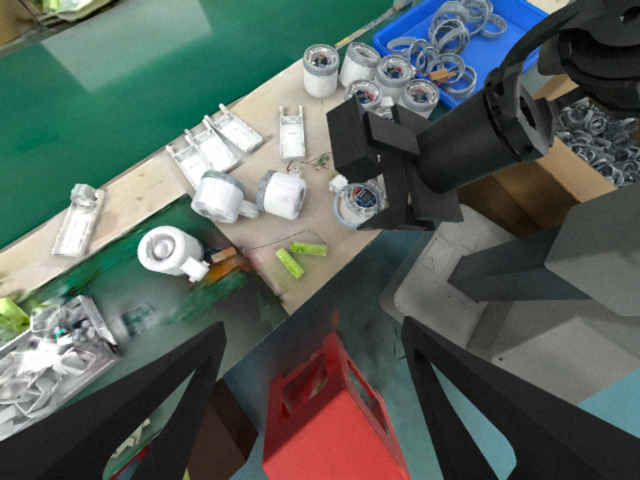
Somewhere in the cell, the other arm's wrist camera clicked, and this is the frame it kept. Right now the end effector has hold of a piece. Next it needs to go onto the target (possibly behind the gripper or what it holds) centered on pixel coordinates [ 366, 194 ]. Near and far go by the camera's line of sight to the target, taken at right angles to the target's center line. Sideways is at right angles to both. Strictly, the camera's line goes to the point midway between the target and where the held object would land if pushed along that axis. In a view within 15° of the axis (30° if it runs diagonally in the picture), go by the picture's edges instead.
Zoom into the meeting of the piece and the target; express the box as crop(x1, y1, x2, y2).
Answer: crop(280, 170, 400, 290)
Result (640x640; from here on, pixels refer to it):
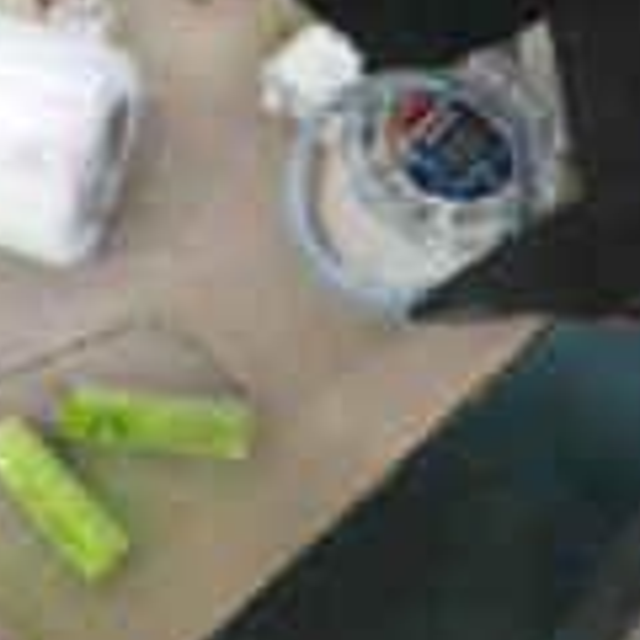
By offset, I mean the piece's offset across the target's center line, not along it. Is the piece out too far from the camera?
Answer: No
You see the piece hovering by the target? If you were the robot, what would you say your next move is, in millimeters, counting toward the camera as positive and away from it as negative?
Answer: -26 mm
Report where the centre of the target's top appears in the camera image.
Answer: (459, 132)
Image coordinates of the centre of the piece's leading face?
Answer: (405, 198)
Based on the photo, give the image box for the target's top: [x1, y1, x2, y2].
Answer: [356, 41, 560, 227]
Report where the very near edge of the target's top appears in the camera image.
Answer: (420, 219)
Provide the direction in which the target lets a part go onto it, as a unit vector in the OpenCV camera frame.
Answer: [-0.02, 0.28, 0.96]
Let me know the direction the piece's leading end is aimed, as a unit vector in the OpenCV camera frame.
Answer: [0.08, 0.19, 0.98]
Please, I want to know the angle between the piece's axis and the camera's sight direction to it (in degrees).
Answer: 20°
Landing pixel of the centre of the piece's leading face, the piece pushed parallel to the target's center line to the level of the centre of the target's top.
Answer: (400, 210)
